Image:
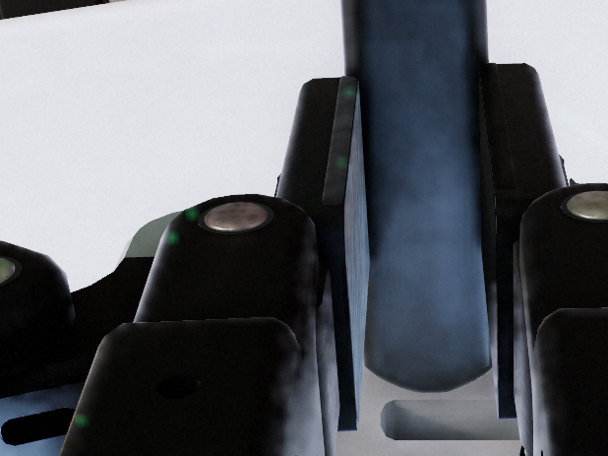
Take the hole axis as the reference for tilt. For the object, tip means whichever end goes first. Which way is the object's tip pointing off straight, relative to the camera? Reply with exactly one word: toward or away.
away
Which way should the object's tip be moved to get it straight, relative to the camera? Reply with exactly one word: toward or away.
toward
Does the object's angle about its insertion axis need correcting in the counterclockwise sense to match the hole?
Yes.
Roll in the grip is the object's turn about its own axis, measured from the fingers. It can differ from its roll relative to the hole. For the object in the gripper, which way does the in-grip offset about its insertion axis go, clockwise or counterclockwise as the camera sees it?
clockwise
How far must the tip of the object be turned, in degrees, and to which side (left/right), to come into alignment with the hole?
3 degrees, left
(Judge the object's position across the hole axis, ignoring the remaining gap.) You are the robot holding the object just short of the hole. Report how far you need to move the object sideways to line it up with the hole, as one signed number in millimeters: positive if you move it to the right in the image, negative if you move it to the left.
+4.5 mm
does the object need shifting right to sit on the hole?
yes
